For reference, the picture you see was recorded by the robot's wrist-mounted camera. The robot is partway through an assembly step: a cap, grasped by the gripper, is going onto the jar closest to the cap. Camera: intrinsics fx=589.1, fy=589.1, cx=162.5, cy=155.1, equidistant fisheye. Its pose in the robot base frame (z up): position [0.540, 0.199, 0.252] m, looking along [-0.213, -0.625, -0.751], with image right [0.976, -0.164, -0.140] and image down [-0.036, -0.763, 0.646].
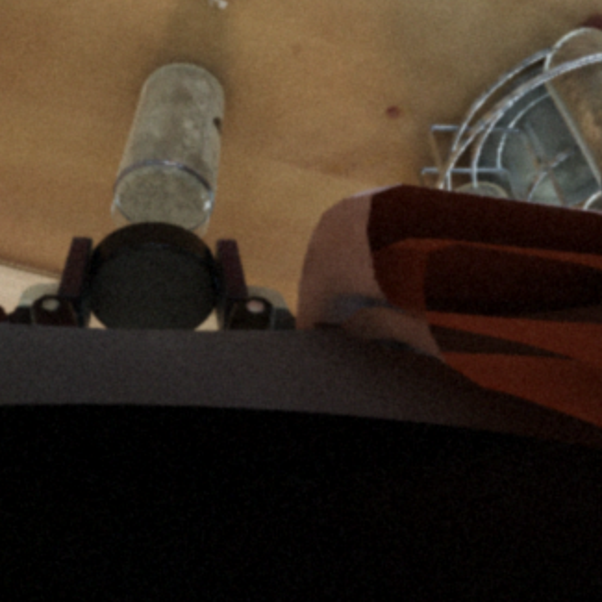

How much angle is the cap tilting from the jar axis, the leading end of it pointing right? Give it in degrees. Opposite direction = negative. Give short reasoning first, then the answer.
Leading end at (151, 272)
10 mm back along its center line: (152, 292)
If it were straight, that would be at (147, 295)
The difference has a component of 4.0 px right
At about 2.98 px/mm, that's 4.0 / 2.98 = 1.3 mm
Its back end leans asin(1.3 / 10) = 7° that way, so its leading end points left
Answer: -7

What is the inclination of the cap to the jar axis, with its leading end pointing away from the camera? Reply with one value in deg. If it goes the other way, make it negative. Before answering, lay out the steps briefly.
If it were straight, the cap would be seen about 53° from end-on
It's seen about 41° from end-on
Its back end leans 53 - 41 = 12° closer to the camera, so its leading end points farther from the camera
Answer: +12

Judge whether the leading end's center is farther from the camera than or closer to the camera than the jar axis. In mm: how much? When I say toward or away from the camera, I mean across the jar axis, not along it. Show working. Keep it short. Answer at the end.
Leading end at (151, 272), jar at (159, 219)
Gap along the axis ≈ 37.6 mm
Pushed straight on, it lands at (166, 197)
Its miss has a component of 22.6 px closer to the camera
Scale that way ≈ 1.73 px/mm
Offset = 22.6 / 1.73 = 13.1 mm
Answer: Closer, 13.1 mm

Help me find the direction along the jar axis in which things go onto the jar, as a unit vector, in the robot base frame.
[0.00, 0.00, -1.00]

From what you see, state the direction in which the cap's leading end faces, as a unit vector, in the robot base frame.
[-0.19, -0.17, -0.97]

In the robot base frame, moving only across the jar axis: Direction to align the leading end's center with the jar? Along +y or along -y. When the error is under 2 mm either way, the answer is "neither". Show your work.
Move right ≈ -1.2 mm, along [0.95, -0.30, 0.00]
Move farther from the camera ≈ 13.1 mm, along [-0.30, -0.95, 0.00]
y: -1.2 × -0.3 + 13.1 × -0.95 = -12.1 mm
Answer: -y

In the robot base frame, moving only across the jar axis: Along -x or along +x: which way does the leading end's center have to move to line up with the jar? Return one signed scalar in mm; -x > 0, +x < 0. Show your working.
Move right ≈ -1.2 mm, along [0.95, -0.30, 0.00]
Move farther from the camera ≈ 13.1 mm, along [-0.30, -0.95, 0.00]
x: -1.2 × 0.95 + 13.1 × -0.3 = -5.1 mm
Answer: +5.1
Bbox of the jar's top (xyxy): [111, 183, 208, 250]
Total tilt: 15°
